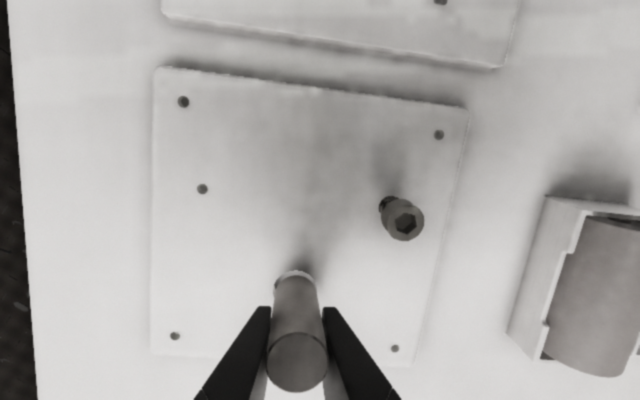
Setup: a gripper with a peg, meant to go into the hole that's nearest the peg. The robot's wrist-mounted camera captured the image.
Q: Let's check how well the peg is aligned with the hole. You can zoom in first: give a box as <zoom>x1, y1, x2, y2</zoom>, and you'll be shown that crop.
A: <zoom>210, 190, 420, 400</zoom>
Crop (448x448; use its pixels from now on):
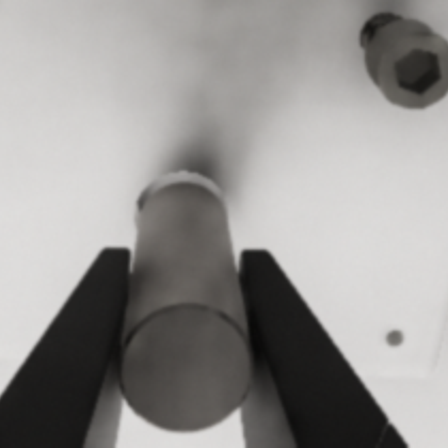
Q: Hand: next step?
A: Tilt the peg's rear end 10 degrees away from the camera, pivoting on its leading end. Then slide it straight in.
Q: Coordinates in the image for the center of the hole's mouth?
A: (181, 214)
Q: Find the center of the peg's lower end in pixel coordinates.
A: (183, 224)
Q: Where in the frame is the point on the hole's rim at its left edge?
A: (134, 217)
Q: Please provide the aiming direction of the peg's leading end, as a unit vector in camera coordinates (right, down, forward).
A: [-0.07, -0.09, 0.99]
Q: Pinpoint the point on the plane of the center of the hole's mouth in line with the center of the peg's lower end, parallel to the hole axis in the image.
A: (182, 215)
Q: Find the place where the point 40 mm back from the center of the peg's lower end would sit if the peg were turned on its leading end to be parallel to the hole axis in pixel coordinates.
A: (189, 380)
